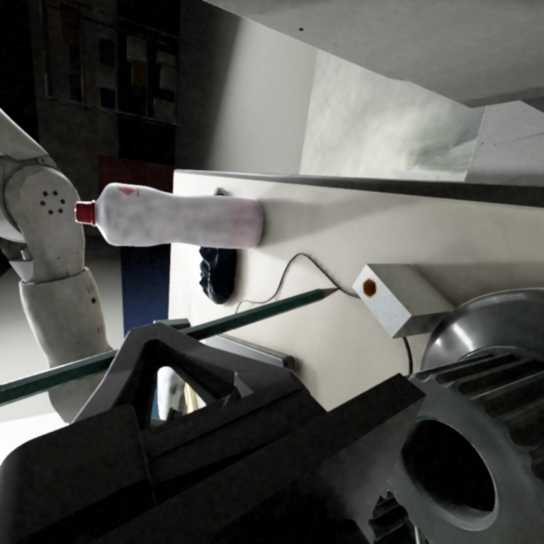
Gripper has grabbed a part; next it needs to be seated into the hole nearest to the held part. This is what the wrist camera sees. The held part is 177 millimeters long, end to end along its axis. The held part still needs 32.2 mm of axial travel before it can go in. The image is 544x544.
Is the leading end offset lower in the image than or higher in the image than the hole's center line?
higher
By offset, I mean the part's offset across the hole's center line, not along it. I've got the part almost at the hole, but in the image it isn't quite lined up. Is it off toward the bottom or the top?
top
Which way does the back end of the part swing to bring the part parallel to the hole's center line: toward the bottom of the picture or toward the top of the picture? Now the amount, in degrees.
up, 11°
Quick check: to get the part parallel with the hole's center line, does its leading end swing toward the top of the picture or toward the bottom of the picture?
down
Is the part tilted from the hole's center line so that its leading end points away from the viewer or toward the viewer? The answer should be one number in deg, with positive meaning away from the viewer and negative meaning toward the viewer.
2
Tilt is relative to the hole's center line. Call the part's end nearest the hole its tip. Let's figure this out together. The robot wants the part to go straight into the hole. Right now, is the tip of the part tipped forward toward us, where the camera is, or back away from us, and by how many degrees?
Back away from us, 2 degrees.
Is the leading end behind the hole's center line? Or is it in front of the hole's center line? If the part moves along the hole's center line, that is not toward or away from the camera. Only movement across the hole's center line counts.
in front
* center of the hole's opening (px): (369, 287)
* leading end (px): (342, 287)
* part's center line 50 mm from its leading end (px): (275, 308)
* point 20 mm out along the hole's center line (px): (347, 289)
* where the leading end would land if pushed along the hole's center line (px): (378, 285)
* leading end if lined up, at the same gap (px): (333, 289)
